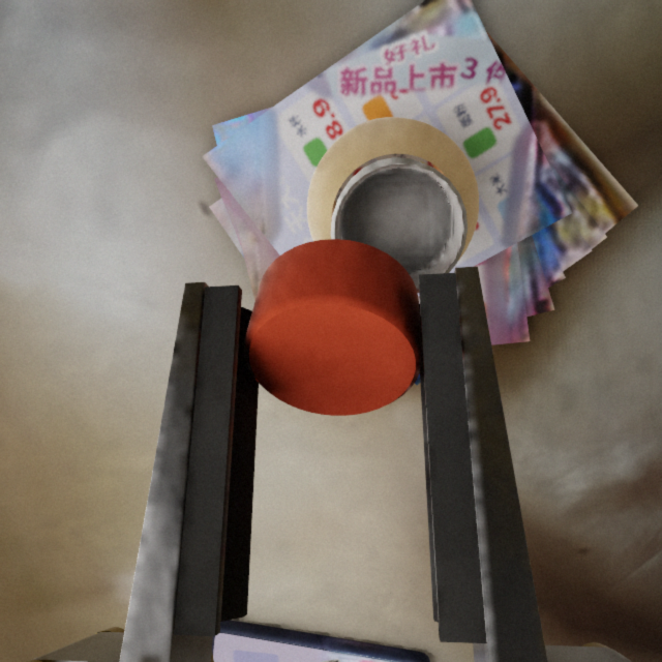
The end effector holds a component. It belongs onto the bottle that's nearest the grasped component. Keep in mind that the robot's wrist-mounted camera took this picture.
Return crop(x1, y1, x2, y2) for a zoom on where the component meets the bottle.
crop(120, 70, 520, 470)
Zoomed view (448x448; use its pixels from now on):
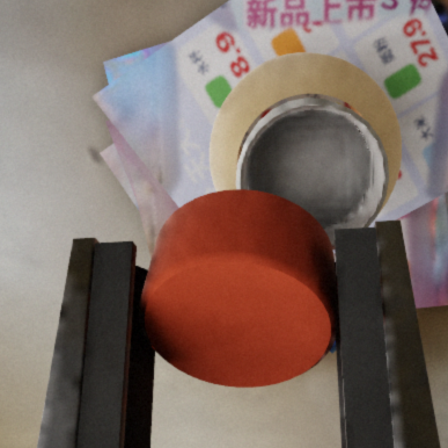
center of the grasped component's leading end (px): (243, 264)
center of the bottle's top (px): (311, 180)
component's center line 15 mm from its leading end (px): (238, 313)
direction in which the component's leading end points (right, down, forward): [0.08, -0.70, 0.71]
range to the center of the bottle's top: 13.9 cm
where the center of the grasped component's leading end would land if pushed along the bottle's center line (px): (246, 246)
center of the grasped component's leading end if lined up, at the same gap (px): (315, 192)
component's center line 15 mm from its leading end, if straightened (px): (239, 287)
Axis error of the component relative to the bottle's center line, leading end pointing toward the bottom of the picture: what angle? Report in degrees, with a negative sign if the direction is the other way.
-24.1
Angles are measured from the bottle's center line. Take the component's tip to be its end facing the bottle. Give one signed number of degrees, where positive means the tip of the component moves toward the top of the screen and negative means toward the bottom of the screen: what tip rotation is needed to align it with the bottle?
-24.1
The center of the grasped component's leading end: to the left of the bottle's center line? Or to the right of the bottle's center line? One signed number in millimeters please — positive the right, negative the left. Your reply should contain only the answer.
-15.2
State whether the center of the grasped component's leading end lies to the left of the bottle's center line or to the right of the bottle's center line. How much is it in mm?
15.2 mm left
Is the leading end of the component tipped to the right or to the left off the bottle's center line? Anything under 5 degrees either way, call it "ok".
ok
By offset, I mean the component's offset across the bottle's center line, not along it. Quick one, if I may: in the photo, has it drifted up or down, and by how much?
Down, 16.3 mm
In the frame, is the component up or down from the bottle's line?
It's down from the line in the frame.
